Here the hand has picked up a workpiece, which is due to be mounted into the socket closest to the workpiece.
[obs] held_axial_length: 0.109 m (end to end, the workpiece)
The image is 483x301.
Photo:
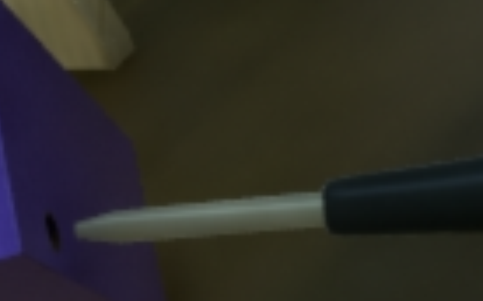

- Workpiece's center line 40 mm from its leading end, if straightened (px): (362, 153)
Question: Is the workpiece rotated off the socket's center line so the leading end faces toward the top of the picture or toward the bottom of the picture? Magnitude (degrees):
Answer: Up, 10 deg
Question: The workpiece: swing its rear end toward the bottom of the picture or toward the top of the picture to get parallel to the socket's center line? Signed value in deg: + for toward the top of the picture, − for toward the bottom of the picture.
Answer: 10
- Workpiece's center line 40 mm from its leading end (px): (370, 204)
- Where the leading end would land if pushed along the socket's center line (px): (65, 233)
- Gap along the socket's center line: 1.7 mm
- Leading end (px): (76, 230)
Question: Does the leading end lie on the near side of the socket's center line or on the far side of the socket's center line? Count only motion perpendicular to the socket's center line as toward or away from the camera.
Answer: Far side
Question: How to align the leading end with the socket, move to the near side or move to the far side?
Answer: Near side
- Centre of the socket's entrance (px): (53, 232)
